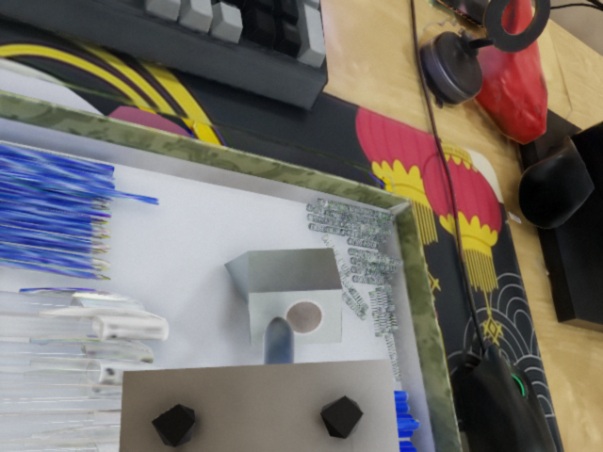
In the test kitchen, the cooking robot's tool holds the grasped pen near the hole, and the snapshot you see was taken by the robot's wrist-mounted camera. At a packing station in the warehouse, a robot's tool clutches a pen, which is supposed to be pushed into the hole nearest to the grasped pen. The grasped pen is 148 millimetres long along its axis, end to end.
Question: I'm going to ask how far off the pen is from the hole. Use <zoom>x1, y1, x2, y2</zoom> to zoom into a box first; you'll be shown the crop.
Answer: <zoom>190, 280, 330, 420</zoom>
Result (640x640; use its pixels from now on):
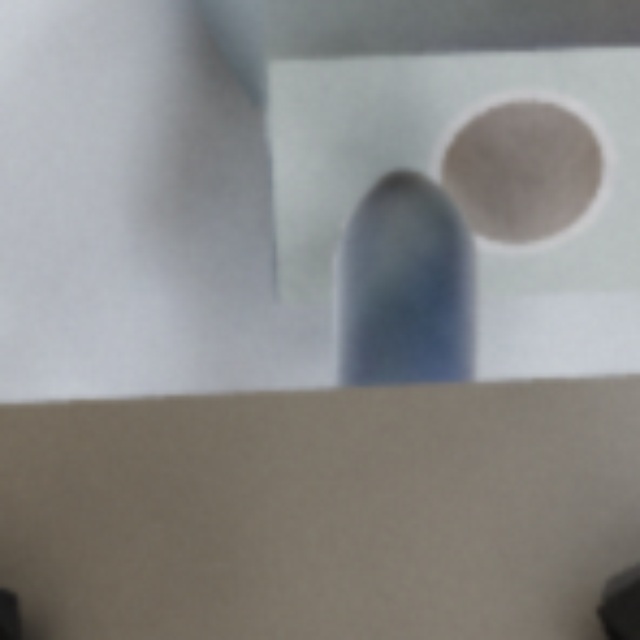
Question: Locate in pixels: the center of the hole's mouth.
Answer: [521, 173]
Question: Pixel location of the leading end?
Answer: [404, 198]
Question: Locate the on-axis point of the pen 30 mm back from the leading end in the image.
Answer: [406, 369]
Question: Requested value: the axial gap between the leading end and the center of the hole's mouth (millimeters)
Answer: 3.3 mm
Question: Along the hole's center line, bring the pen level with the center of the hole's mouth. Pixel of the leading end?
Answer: [403, 179]
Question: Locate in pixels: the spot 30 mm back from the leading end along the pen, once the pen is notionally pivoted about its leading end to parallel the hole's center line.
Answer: [414, 396]
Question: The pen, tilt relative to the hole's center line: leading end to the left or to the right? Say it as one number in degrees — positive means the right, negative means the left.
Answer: 1
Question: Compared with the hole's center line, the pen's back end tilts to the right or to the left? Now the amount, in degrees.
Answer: Left, 1 degree
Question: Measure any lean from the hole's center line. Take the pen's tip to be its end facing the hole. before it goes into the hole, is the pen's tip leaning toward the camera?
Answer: no
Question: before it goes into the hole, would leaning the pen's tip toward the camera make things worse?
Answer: no
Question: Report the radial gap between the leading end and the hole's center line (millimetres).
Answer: 11.2 mm
